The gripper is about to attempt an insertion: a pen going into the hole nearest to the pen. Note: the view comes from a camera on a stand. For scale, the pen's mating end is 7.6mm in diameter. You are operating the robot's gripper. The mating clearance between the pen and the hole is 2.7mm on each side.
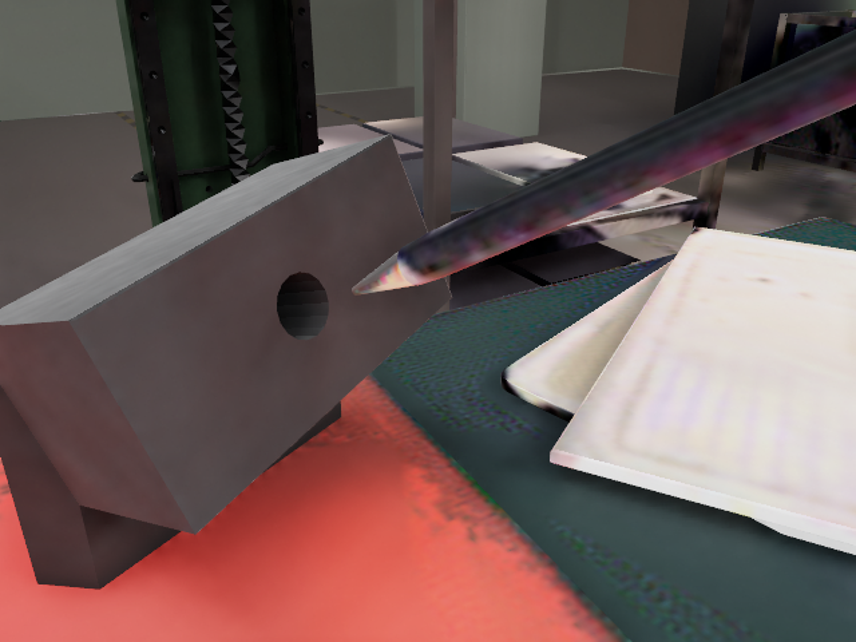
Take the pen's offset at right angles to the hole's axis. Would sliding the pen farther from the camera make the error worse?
Yes
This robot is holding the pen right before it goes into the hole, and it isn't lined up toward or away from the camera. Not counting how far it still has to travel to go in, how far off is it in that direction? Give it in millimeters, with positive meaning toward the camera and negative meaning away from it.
-3.2 mm
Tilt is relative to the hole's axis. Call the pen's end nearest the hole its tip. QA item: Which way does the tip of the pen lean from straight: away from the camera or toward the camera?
The tip leans 3.1° toward the camera.
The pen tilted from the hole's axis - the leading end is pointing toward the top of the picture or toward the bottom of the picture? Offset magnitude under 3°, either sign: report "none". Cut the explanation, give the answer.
Down
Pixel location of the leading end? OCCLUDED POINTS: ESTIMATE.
(354, 291)
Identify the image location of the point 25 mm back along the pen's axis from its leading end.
(461, 243)
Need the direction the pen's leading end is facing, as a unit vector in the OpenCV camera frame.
[-0.76, 0.29, 0.59]
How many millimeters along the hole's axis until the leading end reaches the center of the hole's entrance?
10.8 mm
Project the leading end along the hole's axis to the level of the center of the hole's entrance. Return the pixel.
(315, 294)
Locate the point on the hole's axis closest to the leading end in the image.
(343, 303)
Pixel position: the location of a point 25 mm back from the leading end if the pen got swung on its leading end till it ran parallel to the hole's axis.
(463, 282)
